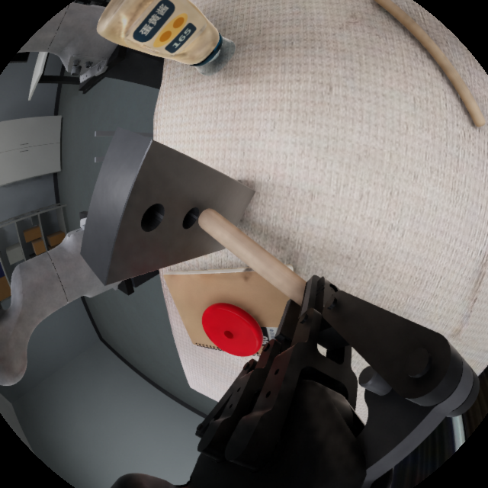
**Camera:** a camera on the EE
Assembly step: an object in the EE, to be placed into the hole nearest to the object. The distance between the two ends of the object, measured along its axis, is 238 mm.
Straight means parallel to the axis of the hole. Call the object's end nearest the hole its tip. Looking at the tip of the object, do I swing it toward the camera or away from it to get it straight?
Away
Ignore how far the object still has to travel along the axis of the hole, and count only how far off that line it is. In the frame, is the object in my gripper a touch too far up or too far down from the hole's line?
up
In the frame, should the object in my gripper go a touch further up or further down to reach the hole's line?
down
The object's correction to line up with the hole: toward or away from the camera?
Toward
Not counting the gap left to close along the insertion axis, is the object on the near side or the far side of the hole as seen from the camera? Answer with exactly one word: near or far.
far
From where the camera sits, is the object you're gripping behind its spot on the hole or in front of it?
Behind
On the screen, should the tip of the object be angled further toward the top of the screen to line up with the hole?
No
